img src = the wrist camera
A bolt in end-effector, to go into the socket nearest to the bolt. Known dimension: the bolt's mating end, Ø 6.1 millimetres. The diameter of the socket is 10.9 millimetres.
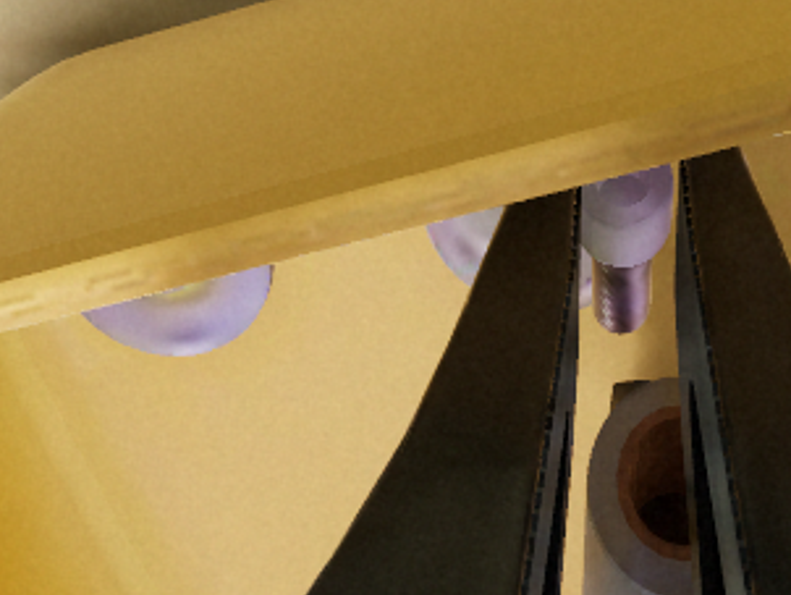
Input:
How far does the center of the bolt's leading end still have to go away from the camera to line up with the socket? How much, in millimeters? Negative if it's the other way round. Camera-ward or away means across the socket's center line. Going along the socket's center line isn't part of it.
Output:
-8.5

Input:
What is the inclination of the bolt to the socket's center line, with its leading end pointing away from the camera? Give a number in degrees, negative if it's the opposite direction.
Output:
8

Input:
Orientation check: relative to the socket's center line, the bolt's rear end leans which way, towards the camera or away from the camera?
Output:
towards

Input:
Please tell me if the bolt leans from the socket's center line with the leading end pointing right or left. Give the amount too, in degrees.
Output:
right, 1°
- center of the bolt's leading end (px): (621,304)
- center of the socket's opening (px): (682,478)
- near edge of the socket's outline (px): (679,545)
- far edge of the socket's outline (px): (685,417)
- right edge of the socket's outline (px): (736,484)
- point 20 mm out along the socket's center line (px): (694,350)

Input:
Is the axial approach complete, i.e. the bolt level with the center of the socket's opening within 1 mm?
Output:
no
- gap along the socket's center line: 12.3 mm
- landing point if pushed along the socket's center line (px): (617,379)
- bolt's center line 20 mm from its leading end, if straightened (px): (628,168)
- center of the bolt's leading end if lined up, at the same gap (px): (689,401)
